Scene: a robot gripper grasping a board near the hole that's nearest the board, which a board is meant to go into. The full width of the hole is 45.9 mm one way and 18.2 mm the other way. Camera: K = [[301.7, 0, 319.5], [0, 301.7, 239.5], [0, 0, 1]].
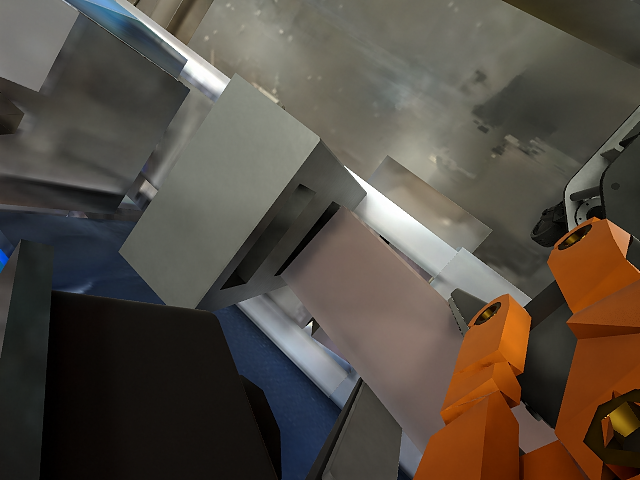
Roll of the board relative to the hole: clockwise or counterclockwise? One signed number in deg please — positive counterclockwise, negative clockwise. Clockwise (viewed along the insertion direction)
1

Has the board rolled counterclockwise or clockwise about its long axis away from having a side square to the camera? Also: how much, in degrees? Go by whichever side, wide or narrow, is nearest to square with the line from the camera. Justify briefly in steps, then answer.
Across its leading end, its midline runs from (289, 275) to (349, 209)
Square to the camera, that would run from (284, 274) to (351, 212)
So it's rolled about 14° counterclockwise
=> counterclockwise, 14 degrees

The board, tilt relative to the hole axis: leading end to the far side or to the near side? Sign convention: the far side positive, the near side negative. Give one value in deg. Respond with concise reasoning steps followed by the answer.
If it were straight, the board would be seen about 77° from end-on
It's seen about 67° from end-on
Its rear end leans 77 - 67 = 10° to the near side, so its leading end points to the far side
=> 10

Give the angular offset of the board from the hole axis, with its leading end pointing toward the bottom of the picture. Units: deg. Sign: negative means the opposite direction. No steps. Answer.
-6
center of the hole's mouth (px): (308, 240)
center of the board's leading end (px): (318, 243)
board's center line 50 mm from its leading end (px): (391, 323)
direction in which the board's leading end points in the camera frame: [-0.62, -0.67, 0.40]
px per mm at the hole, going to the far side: 0.5
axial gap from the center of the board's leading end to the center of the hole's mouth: 5.0 mm
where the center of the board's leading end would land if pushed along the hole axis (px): (310, 237)
